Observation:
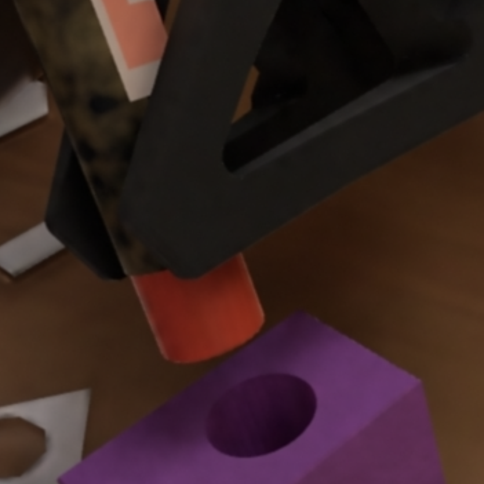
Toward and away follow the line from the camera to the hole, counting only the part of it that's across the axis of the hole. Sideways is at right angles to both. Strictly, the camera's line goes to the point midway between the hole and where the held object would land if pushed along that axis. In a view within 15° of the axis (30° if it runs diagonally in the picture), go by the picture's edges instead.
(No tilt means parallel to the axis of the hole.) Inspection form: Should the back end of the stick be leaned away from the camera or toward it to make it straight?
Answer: The back end should be leaned 18° toward the camera.
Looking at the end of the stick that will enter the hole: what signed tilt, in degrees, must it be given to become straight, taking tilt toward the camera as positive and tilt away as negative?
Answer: -18°
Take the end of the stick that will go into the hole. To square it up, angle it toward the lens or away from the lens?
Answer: Away from the lens
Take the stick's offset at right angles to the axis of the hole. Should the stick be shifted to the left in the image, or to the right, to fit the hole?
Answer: It should be shifted to the right.
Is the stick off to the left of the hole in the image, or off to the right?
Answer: It's off to the left.
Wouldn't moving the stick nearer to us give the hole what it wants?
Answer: Yes
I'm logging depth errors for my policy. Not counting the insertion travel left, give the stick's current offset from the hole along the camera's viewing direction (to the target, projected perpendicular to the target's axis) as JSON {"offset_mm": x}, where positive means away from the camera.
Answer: {"offset_mm": 5}
